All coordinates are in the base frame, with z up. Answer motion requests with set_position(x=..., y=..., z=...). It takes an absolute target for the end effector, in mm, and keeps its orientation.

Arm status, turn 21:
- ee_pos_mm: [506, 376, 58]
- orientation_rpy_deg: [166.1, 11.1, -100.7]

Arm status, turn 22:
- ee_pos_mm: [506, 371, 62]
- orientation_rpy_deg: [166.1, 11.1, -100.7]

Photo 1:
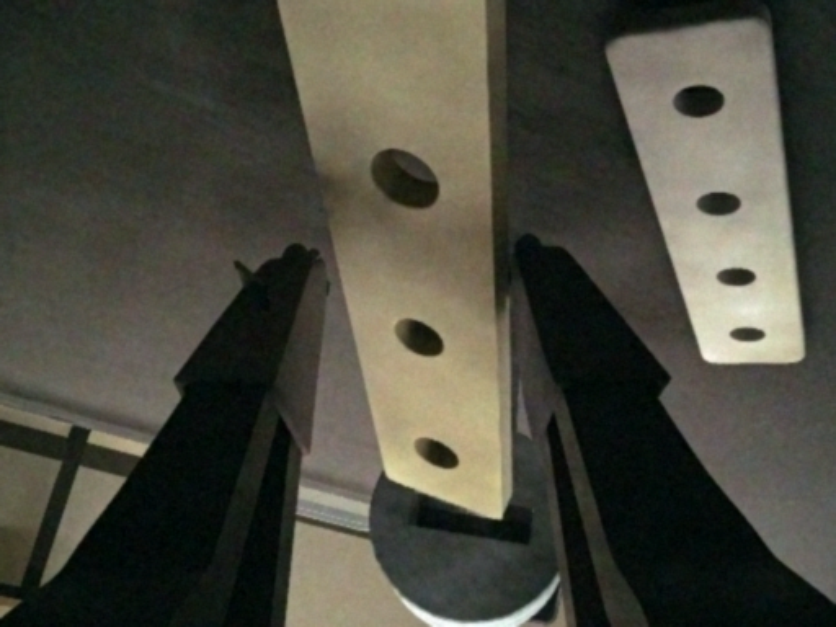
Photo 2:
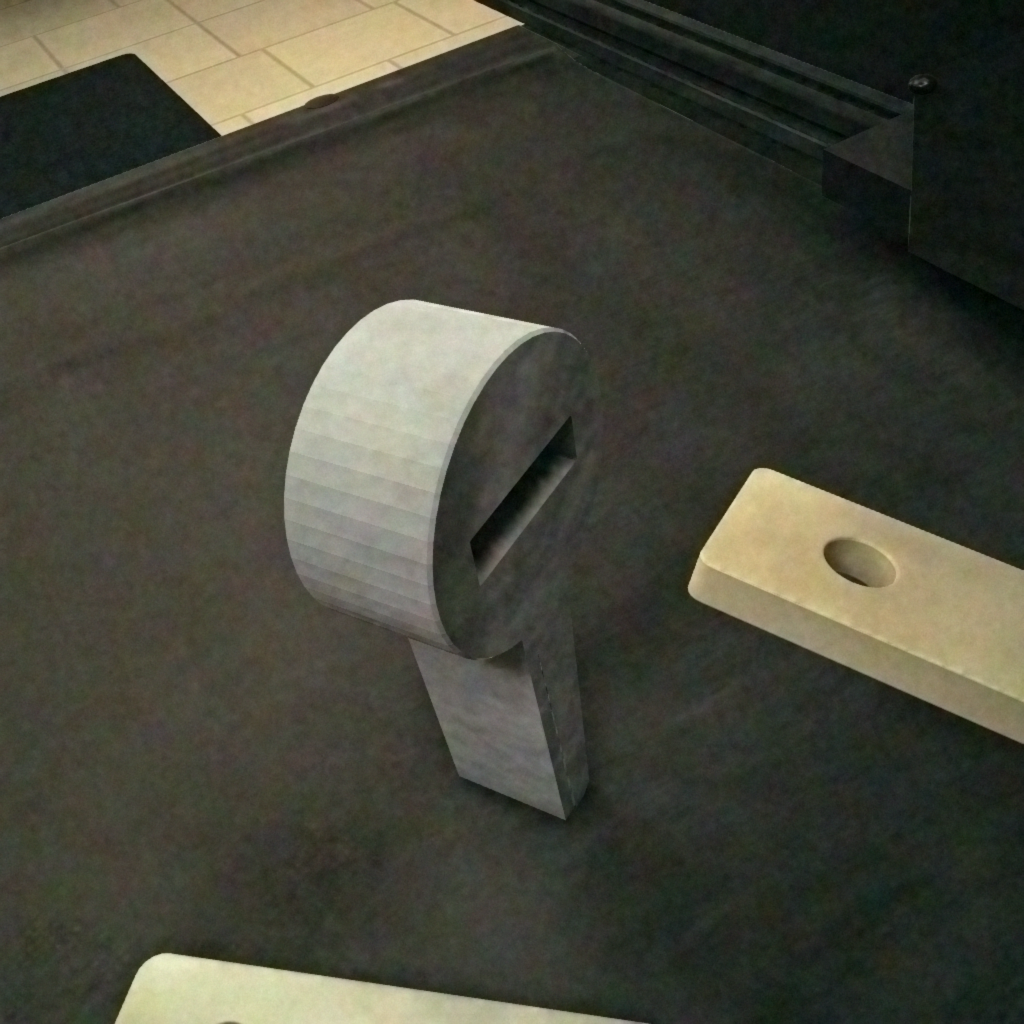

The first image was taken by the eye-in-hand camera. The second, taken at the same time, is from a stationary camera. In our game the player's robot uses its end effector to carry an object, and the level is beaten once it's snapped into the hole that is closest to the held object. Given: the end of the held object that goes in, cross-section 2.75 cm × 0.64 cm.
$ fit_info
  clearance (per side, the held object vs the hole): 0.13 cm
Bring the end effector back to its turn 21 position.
set_position(x=506, y=376, z=58)
